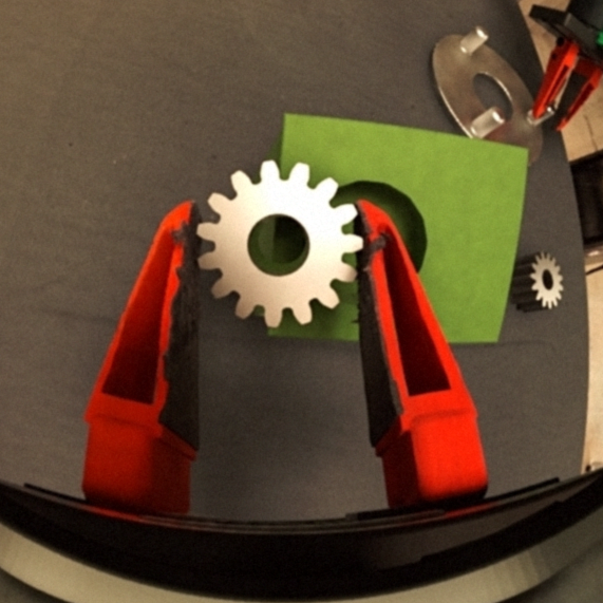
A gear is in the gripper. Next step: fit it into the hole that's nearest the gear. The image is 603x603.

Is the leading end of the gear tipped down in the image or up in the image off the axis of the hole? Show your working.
Leading end at [282, 240]
20 mm back along its center line: [279, 243]
If it were straight, that would be at [279, 253]
The difference has a component of 9.8 px up in the image
At about 3.77 px/mm, that's 9.8 / 3.77 = 2.6 mm
Its back end leans asin(2.6 / 20) = 7° that way, so its leading end points down in the image
Answer: down

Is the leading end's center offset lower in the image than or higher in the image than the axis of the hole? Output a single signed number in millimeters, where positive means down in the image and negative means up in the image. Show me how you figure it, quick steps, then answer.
Leading end at [282, 240], hole at [366, 245]
Gap along the axis ≈ 9.0 mm
Pushed straight in, it lands at [282, 235]
Its miss has a component of 10.3 px up in the image
Scale that way ≈ 2.92 px/mm
Offset = 10.3 / 2.92 = 3.5 mm
Answer: -3.5

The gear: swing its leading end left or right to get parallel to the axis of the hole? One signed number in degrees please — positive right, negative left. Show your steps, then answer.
Leading end at [282, 240]
20 mm back along its center line: [279, 243]
If it were straight, that would be at [279, 253]
The difference has a component of 0.1 px left
At about 3.84 px/mm, that's 0.1 / 3.84 = 0.0 mm
Its back end leans asin(0.0 / 20) = 0° that way
Answer: 0
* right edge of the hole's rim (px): [427, 244]
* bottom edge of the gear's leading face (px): [282, 307]
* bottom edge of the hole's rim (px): [364, 305]
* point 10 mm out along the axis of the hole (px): [372, 251]
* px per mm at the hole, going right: 2.9
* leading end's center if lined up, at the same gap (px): [371, 250]
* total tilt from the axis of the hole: 7°
